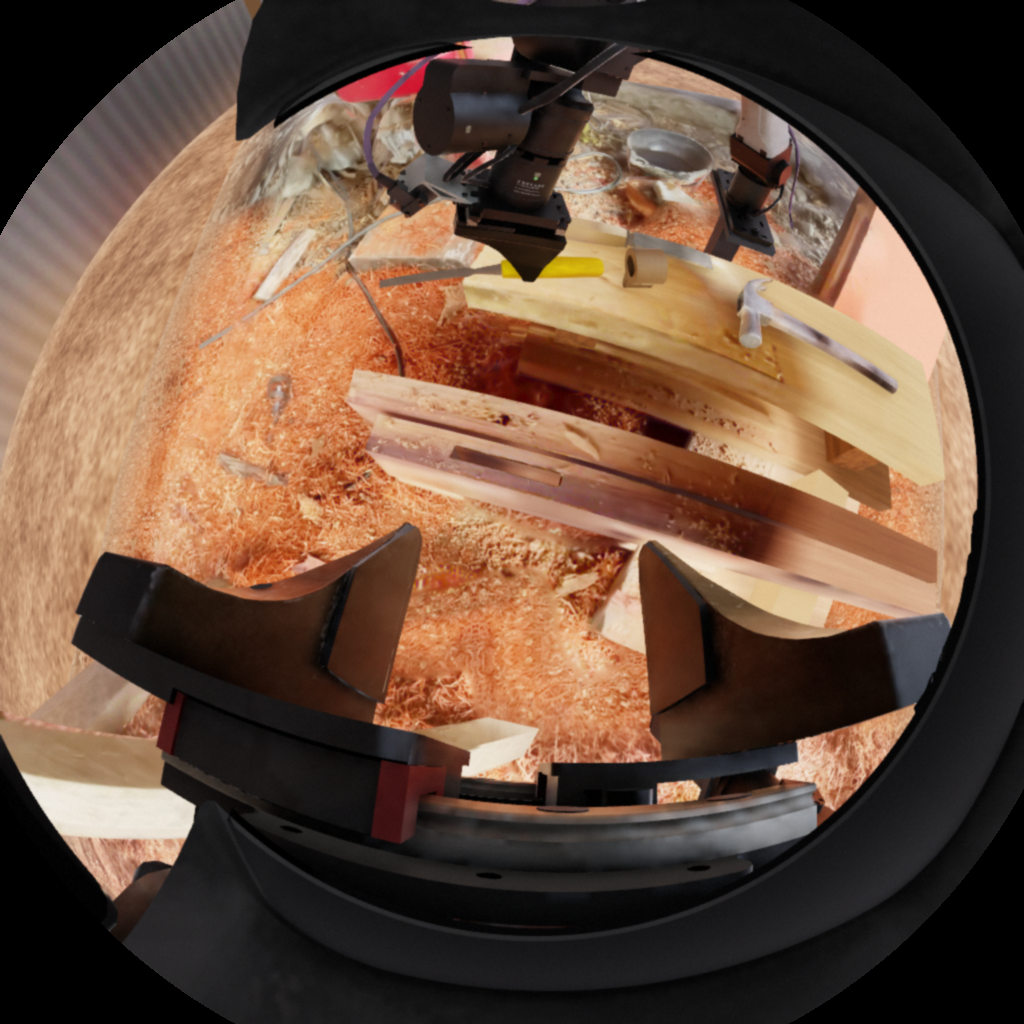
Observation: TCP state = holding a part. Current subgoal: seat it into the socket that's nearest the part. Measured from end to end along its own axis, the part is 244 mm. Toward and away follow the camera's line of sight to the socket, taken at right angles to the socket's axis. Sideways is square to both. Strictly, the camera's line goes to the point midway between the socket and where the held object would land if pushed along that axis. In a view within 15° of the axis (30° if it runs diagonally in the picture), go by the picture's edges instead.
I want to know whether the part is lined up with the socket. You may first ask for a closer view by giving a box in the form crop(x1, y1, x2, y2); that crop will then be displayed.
crop(510, 220, 640, 350)
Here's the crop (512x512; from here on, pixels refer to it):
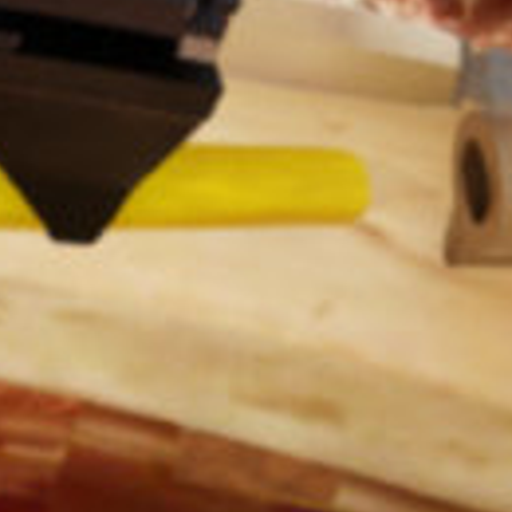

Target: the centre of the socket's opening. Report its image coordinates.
(475,181)

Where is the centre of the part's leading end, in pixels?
(365,188)

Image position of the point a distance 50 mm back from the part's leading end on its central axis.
(192,186)

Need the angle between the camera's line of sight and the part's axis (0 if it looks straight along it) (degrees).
72°

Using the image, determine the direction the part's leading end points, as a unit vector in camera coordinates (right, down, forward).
[0.99, -0.11, 0.06]

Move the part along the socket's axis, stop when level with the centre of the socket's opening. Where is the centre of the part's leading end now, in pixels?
(474,187)

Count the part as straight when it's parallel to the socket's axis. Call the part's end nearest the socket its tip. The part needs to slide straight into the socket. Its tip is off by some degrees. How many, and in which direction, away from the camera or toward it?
3 degrees, away from the camera.

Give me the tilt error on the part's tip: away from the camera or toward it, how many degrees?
Away from the camera, 3°

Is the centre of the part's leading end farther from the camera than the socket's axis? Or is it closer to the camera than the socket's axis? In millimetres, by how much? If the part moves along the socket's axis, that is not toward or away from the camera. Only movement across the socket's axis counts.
Hard to tell from this view: probably between 11.0 mm closer and 4.0 mm farther. A closer look or another angle would help.
